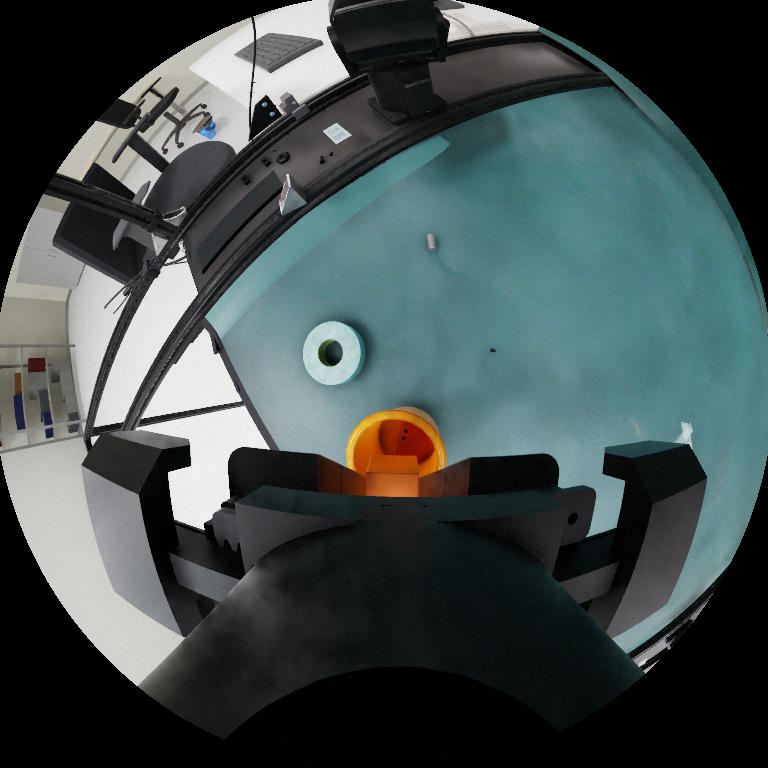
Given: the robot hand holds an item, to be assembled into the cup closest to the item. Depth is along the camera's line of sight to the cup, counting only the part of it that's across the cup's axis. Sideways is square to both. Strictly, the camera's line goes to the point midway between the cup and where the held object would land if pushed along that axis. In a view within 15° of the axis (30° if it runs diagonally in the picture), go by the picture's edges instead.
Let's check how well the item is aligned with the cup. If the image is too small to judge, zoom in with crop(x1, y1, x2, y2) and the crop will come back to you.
crop(290, 380, 500, 590)
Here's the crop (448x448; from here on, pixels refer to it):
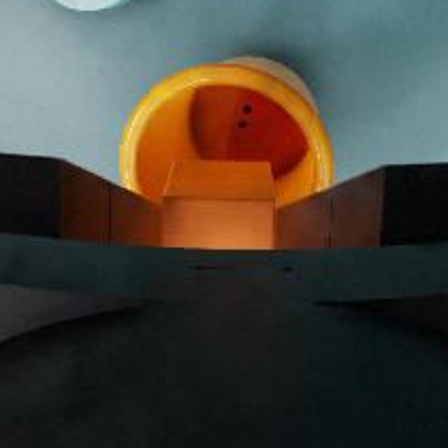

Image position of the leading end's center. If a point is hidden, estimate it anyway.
(220, 203)

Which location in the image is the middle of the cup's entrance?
(222, 173)

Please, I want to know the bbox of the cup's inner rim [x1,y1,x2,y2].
[133, 82, 316, 256]

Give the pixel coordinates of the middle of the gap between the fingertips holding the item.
(224, 226)

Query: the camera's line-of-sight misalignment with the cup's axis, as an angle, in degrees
23 degrees

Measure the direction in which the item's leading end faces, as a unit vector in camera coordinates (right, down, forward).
[0.06, -0.09, 0.99]

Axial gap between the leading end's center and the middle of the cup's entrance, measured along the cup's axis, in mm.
2 mm

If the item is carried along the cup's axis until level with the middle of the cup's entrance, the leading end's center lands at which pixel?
(222, 199)

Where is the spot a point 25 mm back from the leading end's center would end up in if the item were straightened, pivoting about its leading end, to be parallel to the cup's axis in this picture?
(200, 243)

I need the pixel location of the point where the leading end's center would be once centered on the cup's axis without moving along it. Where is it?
(220, 176)

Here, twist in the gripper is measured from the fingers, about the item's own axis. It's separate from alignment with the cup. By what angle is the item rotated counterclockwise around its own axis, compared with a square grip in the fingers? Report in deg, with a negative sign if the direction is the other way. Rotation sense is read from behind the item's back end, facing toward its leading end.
1

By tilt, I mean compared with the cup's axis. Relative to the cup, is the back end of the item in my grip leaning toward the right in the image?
Yes

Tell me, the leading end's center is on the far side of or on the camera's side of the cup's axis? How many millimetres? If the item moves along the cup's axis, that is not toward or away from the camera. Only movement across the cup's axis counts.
far side, 7 mm

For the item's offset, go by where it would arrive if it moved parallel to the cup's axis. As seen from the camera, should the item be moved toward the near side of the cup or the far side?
near

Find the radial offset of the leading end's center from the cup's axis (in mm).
8 mm

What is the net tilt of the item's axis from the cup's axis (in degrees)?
10 degrees
